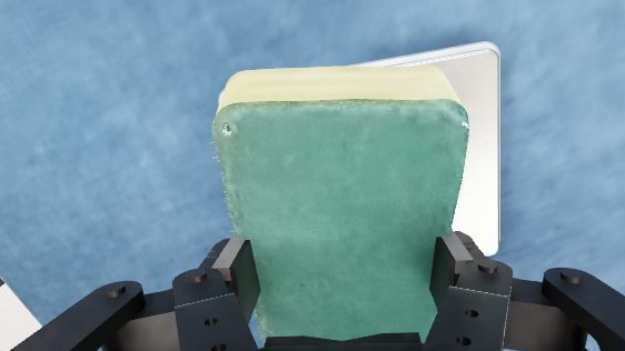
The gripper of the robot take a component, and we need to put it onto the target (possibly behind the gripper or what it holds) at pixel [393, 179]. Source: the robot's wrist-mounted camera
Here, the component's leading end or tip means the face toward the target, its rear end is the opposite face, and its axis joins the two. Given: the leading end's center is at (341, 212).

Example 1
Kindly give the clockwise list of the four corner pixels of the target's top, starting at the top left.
(263, 87), (501, 45), (500, 256), (312, 280)
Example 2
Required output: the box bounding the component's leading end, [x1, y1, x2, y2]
[219, 62, 451, 309]
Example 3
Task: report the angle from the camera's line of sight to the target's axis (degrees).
22
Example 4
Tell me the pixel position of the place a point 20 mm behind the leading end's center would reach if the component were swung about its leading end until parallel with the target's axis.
(339, 238)
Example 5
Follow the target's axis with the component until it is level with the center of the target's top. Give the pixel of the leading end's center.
(343, 176)
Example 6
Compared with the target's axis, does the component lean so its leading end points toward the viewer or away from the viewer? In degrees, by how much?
10° toward
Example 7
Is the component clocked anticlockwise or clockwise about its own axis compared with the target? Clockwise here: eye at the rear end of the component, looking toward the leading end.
clockwise
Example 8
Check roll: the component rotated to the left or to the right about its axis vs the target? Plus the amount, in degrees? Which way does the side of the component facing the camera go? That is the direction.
8° right
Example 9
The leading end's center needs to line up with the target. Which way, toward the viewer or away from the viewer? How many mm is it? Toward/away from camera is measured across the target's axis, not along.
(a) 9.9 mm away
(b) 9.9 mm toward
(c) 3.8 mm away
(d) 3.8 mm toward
c
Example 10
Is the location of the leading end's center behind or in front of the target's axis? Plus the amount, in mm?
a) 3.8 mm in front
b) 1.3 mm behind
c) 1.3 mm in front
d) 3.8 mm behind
a
